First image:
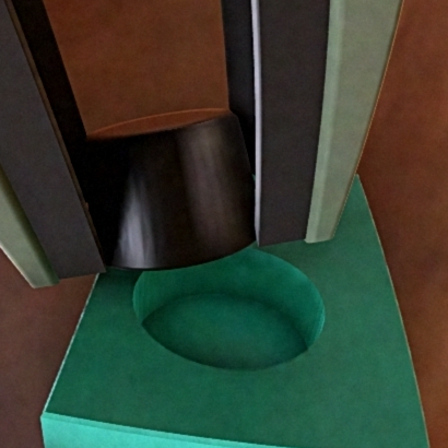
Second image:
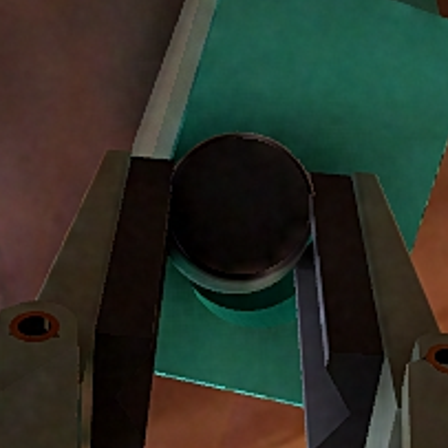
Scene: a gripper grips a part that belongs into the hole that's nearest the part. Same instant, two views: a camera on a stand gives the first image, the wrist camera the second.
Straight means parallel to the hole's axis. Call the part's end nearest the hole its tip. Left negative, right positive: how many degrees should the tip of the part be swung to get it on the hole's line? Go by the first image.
-13°
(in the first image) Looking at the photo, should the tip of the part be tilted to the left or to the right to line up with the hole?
To the left.
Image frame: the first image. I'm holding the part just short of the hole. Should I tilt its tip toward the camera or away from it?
Away from the camera.
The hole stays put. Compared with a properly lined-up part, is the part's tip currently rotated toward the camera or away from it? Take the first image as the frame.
The tip is rotated 14° toward the camera.
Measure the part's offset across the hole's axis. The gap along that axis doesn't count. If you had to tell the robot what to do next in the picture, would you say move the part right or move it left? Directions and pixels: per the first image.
I'd say move it right.
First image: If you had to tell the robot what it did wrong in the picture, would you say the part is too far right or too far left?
I'd say it's too far left.
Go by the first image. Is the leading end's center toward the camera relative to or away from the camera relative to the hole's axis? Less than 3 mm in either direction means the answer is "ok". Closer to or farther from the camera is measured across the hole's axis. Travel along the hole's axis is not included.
away
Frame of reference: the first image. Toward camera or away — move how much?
5.9 mm toward the camera.
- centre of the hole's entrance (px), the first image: (229, 299)
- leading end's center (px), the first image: (178, 237)
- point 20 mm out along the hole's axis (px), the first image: (244, 191)
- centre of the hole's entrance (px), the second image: (265, 249)
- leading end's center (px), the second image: (235, 215)
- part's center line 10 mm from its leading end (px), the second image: (237, 210)
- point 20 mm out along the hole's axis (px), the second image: (292, 274)
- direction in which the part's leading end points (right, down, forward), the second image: [-0.07, 0.13, 0.99]
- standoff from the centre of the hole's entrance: 7.1 mm
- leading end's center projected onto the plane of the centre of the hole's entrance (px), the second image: (227, 208)
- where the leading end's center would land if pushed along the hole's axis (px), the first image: (176, 272)
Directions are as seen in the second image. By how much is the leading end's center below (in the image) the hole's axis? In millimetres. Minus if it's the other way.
-8.4
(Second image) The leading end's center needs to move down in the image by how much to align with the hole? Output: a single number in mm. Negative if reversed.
+8.4
